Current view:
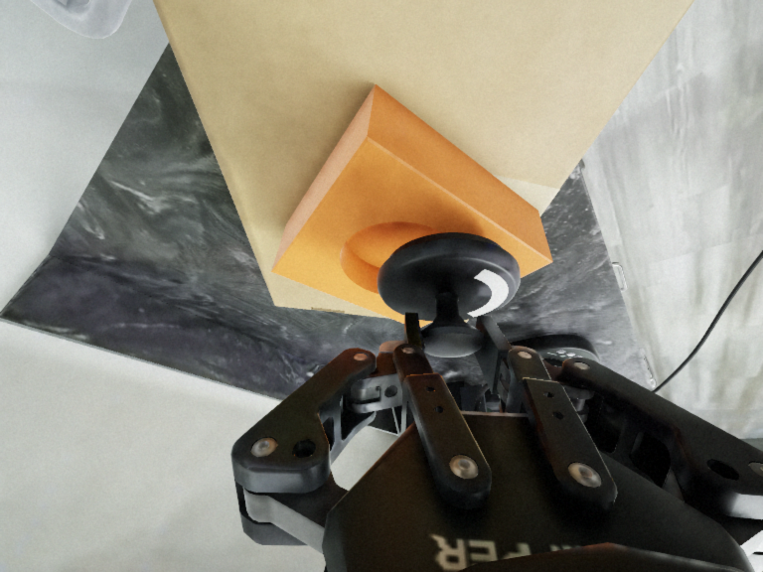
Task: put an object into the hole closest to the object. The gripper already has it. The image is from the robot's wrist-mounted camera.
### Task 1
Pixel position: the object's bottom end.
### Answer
[445, 271]

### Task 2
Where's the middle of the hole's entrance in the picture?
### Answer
[400, 265]

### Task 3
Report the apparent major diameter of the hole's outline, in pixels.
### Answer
123 px

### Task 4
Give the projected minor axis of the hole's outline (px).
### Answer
75 px

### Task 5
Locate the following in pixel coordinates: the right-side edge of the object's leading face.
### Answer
[507, 269]

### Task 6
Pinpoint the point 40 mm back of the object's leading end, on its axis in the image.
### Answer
[449, 338]

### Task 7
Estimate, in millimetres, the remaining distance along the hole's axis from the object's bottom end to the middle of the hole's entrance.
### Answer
15 mm

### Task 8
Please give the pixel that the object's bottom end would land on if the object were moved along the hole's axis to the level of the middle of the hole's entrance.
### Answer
[444, 251]

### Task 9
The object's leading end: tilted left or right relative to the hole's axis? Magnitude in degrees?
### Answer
left, 1.0 degrees

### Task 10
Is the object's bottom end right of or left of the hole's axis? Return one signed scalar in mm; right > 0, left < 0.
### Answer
27

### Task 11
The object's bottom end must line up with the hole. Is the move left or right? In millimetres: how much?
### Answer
left, 27 mm

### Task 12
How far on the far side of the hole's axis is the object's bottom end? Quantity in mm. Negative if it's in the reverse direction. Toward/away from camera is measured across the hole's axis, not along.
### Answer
-14

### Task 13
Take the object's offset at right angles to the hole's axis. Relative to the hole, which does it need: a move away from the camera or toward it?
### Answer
away

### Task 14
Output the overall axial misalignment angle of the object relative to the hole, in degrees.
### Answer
3.6 degrees
